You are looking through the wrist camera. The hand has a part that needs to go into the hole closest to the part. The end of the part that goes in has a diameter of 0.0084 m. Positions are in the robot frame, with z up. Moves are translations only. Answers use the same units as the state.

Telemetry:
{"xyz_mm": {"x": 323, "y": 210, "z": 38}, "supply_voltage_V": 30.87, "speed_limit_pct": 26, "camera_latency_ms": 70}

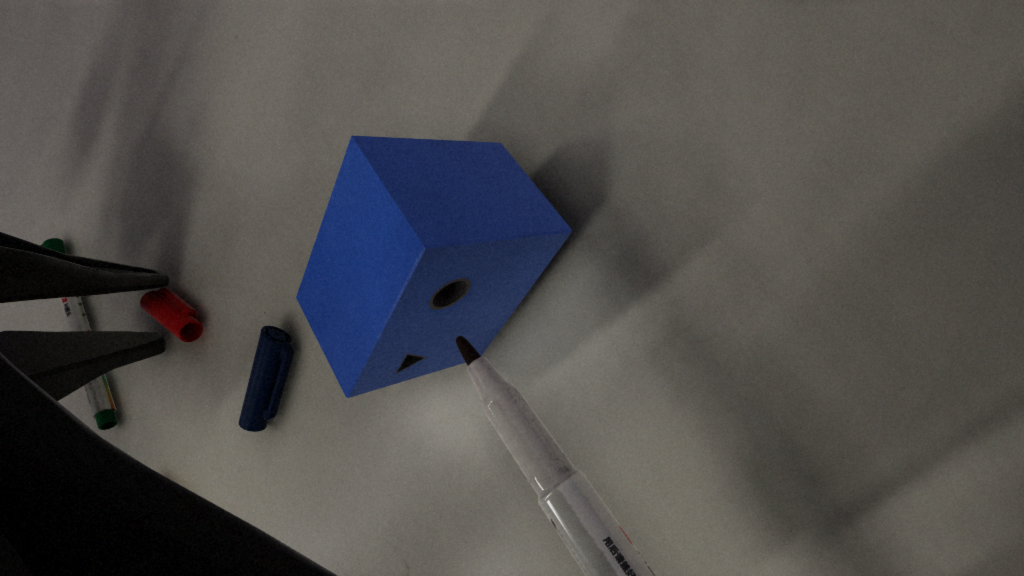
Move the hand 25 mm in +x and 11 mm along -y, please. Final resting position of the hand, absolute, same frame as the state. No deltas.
{"x": 348, "y": 199, "z": 38}
